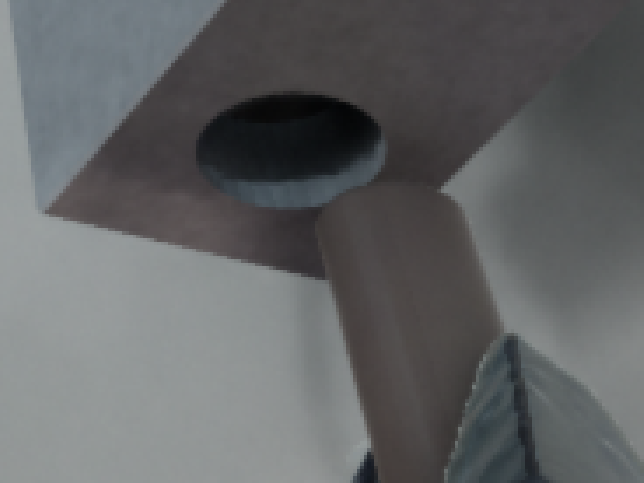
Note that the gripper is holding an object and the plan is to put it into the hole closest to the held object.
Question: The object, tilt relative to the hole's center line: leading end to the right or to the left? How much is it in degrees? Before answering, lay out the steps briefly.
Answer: Leading end at [392, 222]
20 mm back along its center line: [450, 411]
If it were straight, that would be at [454, 411]
The difference has a component of 3.8 px to the left
At about 11.95 px/mm, that's 3.8 / 11.95 = 0.3 mm
Its tail end leans asin(0.3 / 20) = 1° that way, so its leading end points to the right
Final answer: Right, 1°
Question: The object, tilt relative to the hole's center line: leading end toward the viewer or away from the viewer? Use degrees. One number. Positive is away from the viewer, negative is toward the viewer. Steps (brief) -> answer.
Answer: Leading end at [392, 222]
20 mm back along its center line: [450, 411]
If it were straight, that would be at [454, 411]
The difference has a component of 1.1 px toward the viewer
At about 5.77 px/mm, that's 1.1 / 5.77 = 0.2 mm
Its tail end leans asin(0.2 / 20) = 1° that way, so its leading end points away from the viewer
Final answer: +1
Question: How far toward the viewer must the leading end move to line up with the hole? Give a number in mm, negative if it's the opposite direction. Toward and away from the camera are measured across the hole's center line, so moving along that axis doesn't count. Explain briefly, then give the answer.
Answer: Leading end at [392, 222], hole at [293, 152]
Gap along the axis ≈ 6.0 mm
Pushed straight in, it lands at [376, 172]
Its miss has a component of 43.7 px away from the viewer
Scale that way ≈ 6.5 px/mm
Offset = 43.7 / 6.5 = 6.7 mm
Final answer: +6.7
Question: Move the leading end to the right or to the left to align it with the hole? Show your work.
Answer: Leading end at [392, 222], hole at [293, 152]
Gap along the axis ≈ 6.0 mm
Pushed straight in, it lands at [376, 172]
Its miss has a component of 73.1 px to the right
Scale that way ≈ 10.76 px/mm
Offset = 73.1 / 10.76 = 6.8 mm
Final answer: Left
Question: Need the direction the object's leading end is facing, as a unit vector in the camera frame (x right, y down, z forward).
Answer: [-0.25, -0.67, 0.69]
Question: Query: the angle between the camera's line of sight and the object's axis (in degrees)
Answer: 55°
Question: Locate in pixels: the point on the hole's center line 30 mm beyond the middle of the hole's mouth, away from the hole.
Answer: [376, 443]
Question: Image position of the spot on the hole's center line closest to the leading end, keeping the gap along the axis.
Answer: [308, 204]
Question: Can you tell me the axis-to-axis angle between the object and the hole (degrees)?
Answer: 1°
